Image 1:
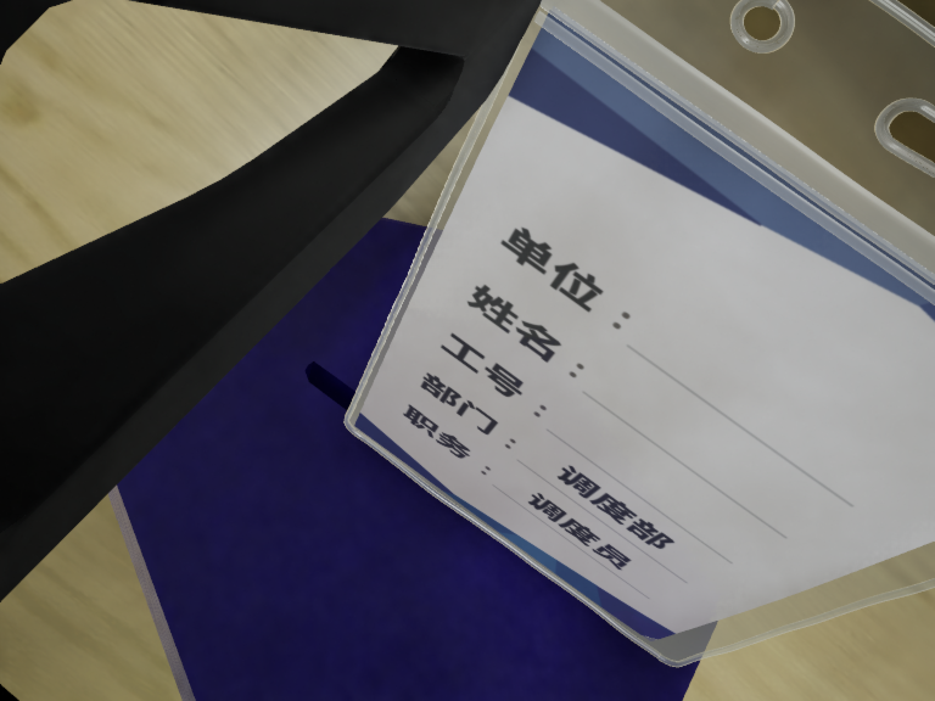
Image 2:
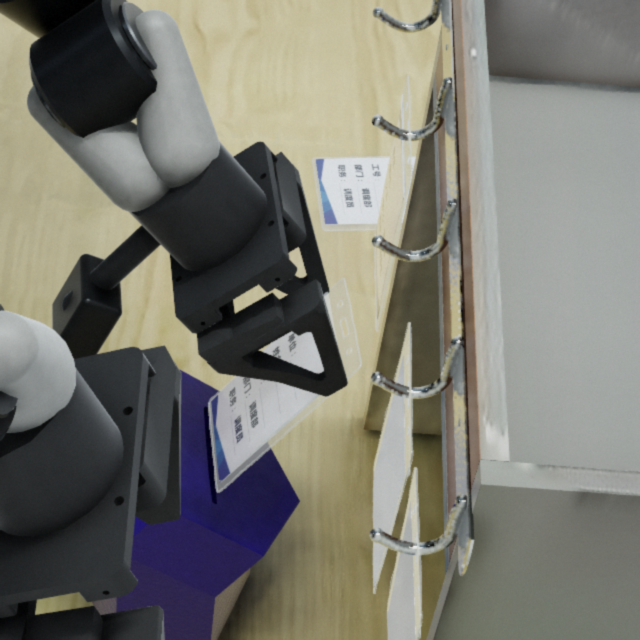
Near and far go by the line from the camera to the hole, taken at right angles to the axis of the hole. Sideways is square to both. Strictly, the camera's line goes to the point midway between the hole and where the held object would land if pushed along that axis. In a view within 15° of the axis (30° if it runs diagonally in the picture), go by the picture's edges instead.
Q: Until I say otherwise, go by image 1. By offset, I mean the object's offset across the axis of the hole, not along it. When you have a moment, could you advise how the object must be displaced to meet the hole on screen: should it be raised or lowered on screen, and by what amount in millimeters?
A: Raised, 16.3 mm
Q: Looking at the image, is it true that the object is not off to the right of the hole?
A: No
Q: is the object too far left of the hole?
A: no
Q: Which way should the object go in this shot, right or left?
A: It should go left.
